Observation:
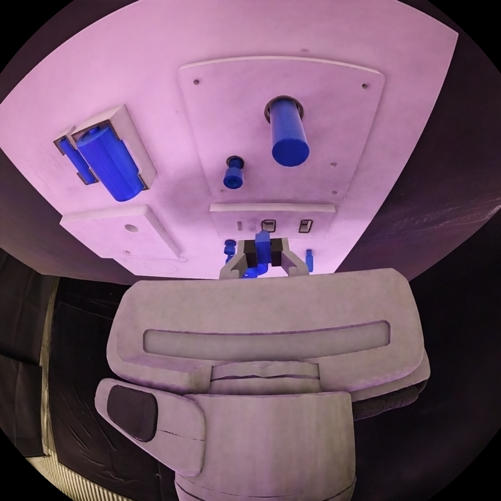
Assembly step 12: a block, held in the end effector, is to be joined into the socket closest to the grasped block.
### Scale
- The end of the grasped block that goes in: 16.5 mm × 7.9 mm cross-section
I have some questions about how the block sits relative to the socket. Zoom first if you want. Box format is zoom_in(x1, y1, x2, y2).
zoom_in(220, 190, 320, 290)
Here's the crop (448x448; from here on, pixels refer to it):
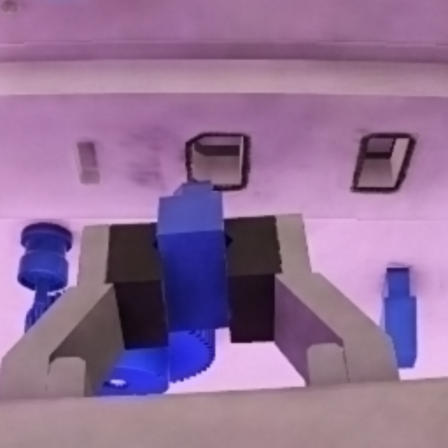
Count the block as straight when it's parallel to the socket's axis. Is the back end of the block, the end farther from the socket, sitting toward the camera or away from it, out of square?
Toward the camera
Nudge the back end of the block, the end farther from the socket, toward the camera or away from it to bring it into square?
Away from it
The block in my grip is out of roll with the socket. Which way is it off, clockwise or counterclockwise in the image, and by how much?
Counterclockwise, by 5°.
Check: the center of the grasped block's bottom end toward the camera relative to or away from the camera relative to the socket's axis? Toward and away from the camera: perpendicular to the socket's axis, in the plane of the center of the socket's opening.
Toward
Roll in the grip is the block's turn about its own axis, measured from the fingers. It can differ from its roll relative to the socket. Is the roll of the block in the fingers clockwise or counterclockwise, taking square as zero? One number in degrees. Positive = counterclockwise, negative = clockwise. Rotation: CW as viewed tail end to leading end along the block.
2
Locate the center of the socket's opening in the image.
x=217, y=162
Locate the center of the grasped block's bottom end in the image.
x=195, y=217
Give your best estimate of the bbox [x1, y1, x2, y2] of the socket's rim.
[192, 136, 243, 187]
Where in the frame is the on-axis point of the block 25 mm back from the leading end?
x=196, y=281
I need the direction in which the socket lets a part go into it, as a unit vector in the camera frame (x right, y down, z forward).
[0.04, -0.89, 0.46]
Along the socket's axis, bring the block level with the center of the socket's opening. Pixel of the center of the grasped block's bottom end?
x=196, y=144
